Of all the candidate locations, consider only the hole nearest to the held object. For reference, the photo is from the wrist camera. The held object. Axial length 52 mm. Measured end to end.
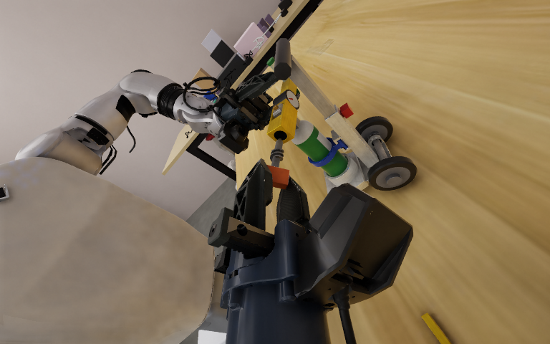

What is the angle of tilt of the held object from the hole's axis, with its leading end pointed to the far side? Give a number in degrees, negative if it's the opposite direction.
-1.1
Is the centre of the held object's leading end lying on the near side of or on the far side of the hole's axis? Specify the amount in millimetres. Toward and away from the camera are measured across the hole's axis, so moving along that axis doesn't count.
Far side, 1.9 mm
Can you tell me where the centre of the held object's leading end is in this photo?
(280, 139)
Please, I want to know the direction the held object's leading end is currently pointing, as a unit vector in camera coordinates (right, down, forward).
[0.15, -0.81, 0.57]
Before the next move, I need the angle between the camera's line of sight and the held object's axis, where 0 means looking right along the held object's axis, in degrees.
46.6°
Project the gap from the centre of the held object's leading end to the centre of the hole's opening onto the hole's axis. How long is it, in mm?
2.3 mm
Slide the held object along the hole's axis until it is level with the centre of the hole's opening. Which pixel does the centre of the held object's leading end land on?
(280, 137)
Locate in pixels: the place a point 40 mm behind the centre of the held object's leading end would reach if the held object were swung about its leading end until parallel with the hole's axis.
(274, 172)
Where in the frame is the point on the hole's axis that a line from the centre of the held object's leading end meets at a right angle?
(280, 137)
